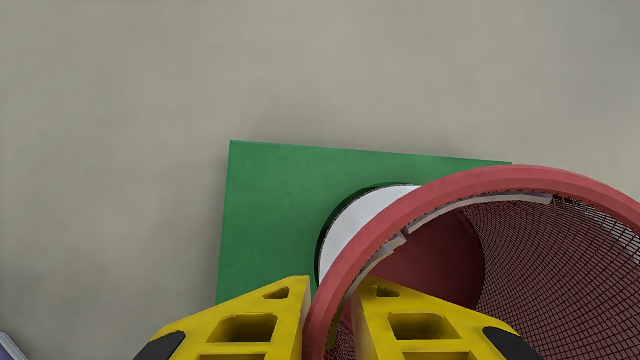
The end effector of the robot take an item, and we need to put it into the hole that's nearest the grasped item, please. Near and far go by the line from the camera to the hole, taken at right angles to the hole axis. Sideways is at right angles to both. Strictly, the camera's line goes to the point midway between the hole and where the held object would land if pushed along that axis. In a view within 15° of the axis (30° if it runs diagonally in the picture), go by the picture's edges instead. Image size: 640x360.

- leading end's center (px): x=401, y=267
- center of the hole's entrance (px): x=395, y=263
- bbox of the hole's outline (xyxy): [314, 182, 474, 349]
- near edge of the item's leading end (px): x=324, y=235
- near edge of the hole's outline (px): x=319, y=232
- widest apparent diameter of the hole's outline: 168 px
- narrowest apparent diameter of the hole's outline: 159 px
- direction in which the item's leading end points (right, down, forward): [-0.02, -0.01, 1.00]
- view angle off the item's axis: 20°
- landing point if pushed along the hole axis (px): x=393, y=264
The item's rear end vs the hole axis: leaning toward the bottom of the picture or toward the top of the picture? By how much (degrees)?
8° down
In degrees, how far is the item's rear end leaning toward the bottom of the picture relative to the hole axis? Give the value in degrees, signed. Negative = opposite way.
8
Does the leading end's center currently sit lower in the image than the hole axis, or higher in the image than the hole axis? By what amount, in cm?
0.07 cm lower
